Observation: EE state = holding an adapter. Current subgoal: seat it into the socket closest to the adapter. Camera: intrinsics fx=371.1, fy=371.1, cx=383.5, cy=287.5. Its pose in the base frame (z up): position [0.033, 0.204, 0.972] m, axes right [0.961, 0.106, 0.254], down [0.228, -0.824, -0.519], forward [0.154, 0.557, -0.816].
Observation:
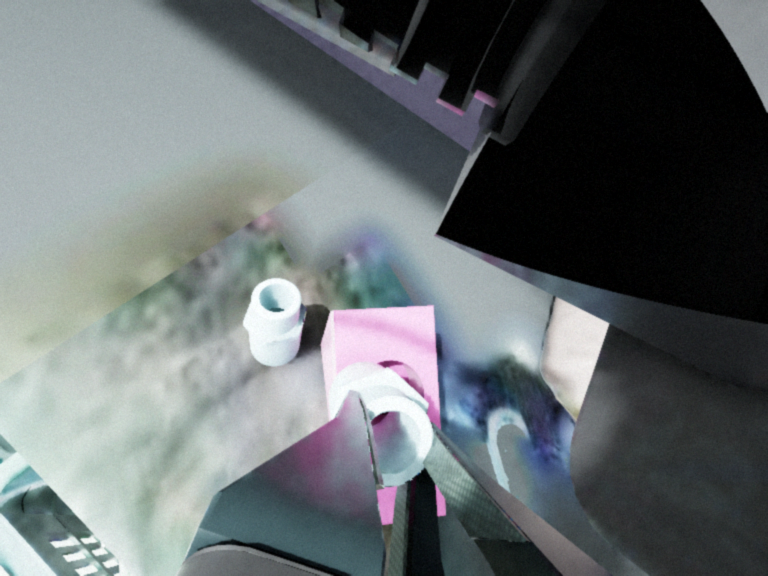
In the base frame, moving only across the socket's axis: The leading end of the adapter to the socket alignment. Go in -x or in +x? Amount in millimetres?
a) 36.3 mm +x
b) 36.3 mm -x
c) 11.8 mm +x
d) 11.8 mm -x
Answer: c
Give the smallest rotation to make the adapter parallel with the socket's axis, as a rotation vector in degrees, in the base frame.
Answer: [1, 0, 0]
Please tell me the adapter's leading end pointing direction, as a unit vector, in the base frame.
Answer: [0.00, 0.46, -0.89]
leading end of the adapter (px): [364, 397]
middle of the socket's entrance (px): [390, 396]
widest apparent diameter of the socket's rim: 73 px
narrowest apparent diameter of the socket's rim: 69 px
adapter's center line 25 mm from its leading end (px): [372, 410]
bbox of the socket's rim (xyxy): [354, 360, 424, 432]
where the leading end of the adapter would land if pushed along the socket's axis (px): [363, 396]
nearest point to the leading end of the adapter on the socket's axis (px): [390, 397]
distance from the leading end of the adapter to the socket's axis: 12.0 mm
